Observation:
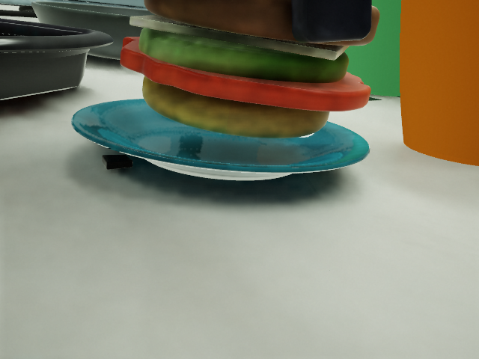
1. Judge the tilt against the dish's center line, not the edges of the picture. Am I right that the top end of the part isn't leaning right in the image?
No
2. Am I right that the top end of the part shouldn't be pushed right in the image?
Yes
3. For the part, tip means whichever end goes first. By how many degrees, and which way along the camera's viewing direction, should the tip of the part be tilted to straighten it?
3° toward the camera
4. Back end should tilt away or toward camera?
away
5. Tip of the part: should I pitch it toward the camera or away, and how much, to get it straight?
Toward, 3°
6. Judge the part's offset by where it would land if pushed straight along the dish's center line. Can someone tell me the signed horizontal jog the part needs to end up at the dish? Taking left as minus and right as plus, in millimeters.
-4 mm
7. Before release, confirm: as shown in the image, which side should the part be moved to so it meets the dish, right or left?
Left
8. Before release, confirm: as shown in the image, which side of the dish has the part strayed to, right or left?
Right
